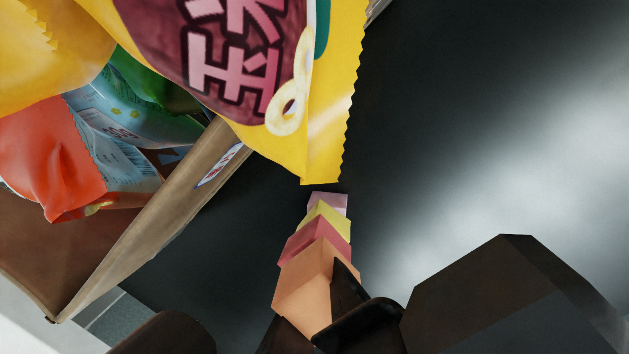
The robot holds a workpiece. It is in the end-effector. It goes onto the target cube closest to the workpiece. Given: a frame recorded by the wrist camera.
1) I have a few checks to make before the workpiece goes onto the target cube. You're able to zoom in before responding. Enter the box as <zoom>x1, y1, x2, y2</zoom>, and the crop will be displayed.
<zoom>180, 164, 370, 354</zoom>
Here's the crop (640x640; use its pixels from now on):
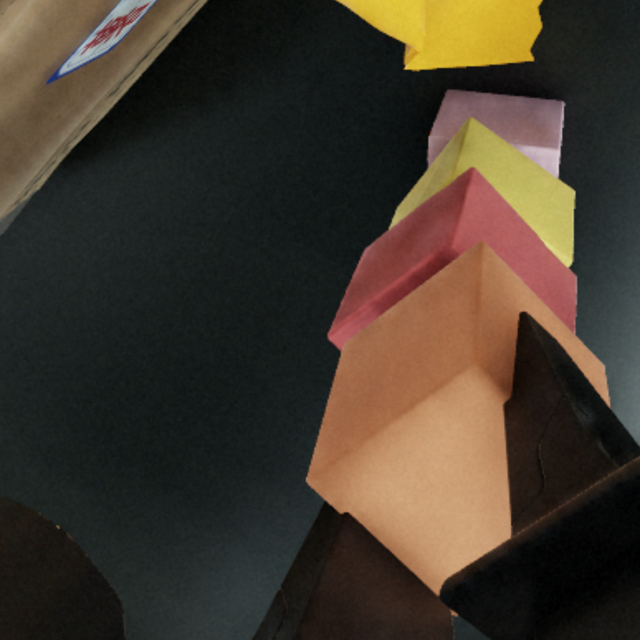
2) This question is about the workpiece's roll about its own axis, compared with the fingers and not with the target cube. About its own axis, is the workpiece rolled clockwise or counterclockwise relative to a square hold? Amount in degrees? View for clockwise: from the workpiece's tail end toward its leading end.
0°
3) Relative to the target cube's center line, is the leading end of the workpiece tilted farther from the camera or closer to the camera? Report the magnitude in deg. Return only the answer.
1° farther
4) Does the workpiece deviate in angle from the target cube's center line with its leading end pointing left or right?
Left
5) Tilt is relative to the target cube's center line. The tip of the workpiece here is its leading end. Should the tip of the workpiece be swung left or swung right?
It should be swung right.
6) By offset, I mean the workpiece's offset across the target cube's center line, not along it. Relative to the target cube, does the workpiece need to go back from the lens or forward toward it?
Back from the lens, 8.6 mm.
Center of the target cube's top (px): x=447, y=355
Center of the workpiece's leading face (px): x=473, y=353
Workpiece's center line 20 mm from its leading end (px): x=468, y=428
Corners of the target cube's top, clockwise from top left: x=322, y=337, x=450, y=242, x=575, y=373, x=445, y=458
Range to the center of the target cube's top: 20.0 cm
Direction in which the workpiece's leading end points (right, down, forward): [0.06, -0.32, 0.95]
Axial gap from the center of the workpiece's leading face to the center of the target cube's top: 9.0 mm
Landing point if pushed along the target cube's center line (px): x=478, y=325
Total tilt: 4°
